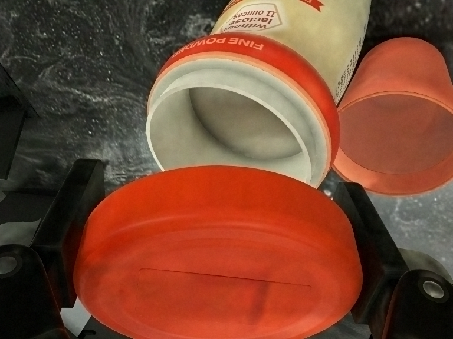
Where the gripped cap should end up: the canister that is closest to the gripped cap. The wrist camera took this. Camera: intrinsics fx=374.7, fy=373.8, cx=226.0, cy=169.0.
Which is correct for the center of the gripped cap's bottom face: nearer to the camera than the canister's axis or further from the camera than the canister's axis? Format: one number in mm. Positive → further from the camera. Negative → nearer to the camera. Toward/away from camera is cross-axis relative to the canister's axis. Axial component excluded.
-6.9
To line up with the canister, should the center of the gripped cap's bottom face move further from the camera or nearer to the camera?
further
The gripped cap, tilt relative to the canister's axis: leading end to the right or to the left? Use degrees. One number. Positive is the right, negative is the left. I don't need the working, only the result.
-20
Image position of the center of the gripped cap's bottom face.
(218, 257)
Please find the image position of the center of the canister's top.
(223, 159)
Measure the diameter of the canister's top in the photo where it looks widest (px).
176
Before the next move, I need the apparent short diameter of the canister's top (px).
119
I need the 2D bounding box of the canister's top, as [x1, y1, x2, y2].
[147, 82, 311, 218]
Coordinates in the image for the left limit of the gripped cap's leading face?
(81, 233)
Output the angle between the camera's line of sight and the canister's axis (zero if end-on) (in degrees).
48
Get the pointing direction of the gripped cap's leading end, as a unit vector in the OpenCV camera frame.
[-0.01, -0.71, 0.70]
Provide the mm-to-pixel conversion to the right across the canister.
2.7
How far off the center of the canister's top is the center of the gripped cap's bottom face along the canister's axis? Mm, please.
40.4 mm
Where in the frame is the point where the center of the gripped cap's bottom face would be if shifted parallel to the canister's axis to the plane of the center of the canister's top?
(261, 163)
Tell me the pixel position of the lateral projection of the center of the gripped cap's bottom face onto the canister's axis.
(174, 247)
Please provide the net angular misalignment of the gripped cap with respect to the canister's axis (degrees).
21
